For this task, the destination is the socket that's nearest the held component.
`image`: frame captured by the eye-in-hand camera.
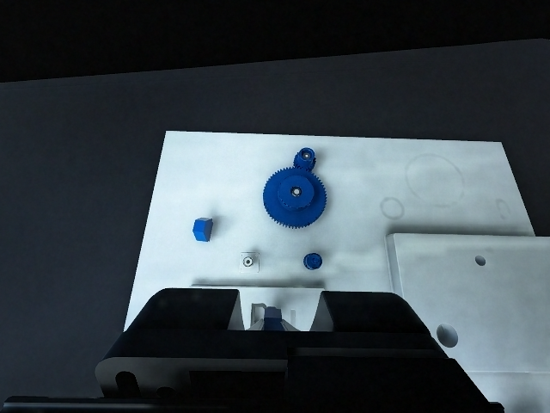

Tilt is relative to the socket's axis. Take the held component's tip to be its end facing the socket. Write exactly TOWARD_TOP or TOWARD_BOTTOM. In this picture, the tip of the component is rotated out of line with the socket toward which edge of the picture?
TOWARD_TOP
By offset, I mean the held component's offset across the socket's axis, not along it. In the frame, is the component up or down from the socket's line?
It's up from the line in the frame.
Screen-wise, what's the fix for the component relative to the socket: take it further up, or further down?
Take it further down on the screen.
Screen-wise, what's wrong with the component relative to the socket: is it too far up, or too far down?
It's too far up on the screen.
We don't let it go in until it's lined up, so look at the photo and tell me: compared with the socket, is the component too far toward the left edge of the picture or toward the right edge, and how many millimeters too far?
Toward the right edge, 10 mm
